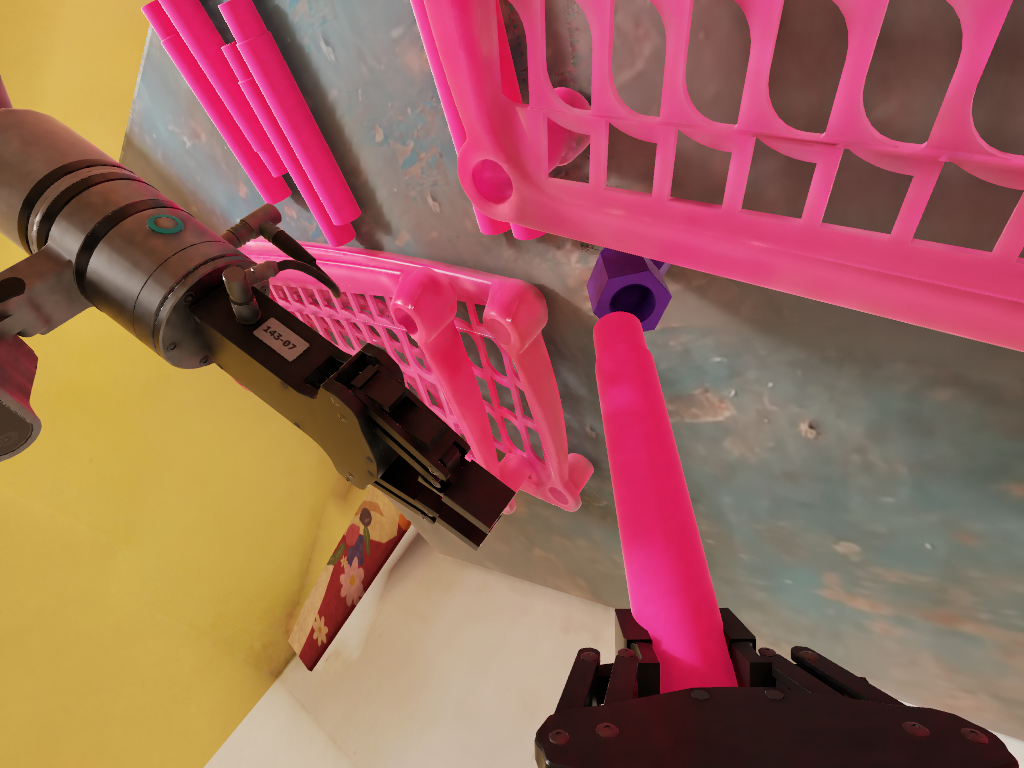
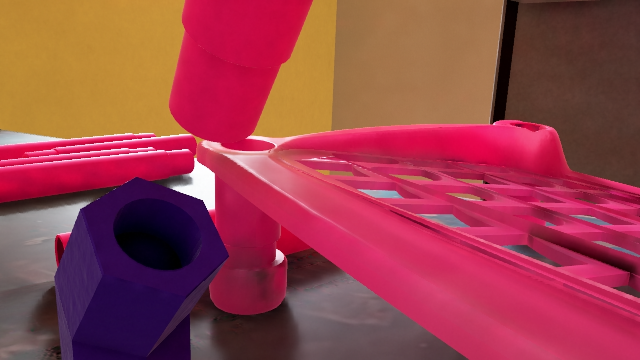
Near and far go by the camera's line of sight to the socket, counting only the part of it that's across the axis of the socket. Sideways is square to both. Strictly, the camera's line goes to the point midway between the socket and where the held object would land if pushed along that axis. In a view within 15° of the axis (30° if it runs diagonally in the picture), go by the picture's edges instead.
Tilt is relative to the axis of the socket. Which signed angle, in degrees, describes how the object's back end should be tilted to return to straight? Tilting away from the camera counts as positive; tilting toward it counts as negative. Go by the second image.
+3.7°
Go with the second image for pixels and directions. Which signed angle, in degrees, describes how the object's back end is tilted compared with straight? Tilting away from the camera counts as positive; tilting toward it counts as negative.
-3.7°
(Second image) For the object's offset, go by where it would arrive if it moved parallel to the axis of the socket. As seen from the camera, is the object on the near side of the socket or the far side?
far
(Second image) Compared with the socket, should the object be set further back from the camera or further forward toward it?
Further forward
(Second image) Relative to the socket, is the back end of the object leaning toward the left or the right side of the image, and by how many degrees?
Toward the left side, 7.9 degrees
